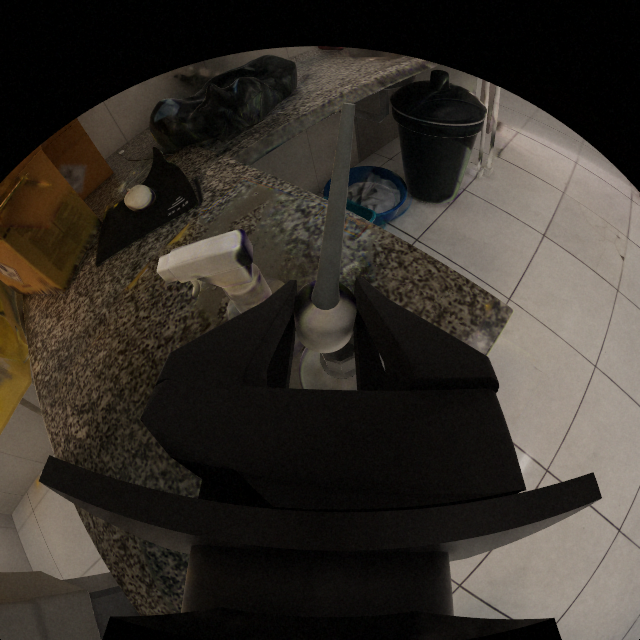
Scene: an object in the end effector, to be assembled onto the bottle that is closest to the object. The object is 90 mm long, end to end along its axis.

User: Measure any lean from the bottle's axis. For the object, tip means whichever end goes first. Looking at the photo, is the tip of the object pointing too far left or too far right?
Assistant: It's pointing too far left.
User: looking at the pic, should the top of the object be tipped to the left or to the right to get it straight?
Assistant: left
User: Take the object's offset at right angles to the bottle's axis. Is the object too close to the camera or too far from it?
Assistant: Too far
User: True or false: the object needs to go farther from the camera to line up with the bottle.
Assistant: False
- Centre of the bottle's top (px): [339, 344]
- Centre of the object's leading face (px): [324, 326]
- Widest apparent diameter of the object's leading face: 57 px
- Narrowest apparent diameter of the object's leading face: 50 px
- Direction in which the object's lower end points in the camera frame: [-0.01, 0.49, 0.87]
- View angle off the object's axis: 28 deg
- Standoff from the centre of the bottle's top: 17 mm
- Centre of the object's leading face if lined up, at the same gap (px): [335, 329]
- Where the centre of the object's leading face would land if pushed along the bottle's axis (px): [329, 342]
